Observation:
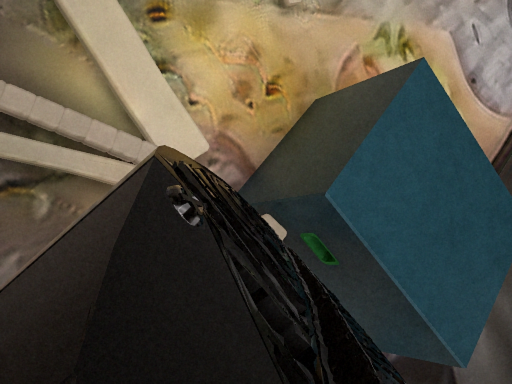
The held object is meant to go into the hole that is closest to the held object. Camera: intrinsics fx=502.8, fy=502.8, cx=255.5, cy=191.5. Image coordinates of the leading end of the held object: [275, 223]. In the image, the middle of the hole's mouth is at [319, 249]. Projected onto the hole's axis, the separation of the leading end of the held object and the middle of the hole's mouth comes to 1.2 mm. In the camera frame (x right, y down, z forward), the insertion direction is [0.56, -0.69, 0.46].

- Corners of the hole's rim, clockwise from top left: [301, 236], [315, 235], [336, 261], [323, 261]
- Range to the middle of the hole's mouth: 10.8 cm
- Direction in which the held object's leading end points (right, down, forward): [0.59, -0.70, 0.41]
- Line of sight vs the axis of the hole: 63 degrees
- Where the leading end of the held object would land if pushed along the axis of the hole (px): [278, 219]
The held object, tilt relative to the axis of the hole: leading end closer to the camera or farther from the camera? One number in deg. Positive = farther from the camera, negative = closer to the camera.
-3
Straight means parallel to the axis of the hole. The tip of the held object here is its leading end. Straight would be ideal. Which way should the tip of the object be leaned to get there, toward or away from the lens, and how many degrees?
Away from the lens, 3°
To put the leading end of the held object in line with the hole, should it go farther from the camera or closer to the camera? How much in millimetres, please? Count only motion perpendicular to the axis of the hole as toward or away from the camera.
0 mm
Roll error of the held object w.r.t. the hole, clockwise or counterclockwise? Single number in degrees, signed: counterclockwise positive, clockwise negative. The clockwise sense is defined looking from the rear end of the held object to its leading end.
+11
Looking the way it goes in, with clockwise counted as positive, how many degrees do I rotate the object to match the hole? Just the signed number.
+11
